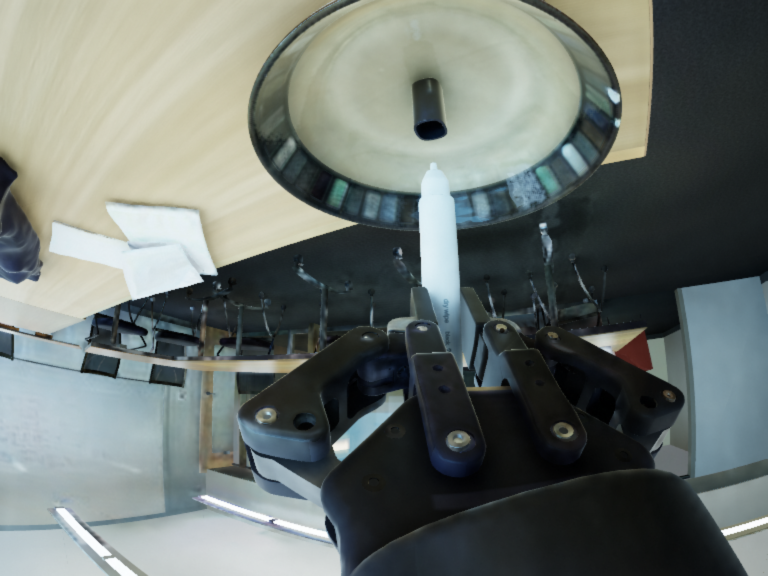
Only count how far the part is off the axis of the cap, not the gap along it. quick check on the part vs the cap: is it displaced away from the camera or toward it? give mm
away from the camera, 7.0 mm
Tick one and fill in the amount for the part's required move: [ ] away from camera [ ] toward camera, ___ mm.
Toward camera, 7.0 mm
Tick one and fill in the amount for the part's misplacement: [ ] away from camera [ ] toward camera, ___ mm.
Away from camera, 7.0 mm
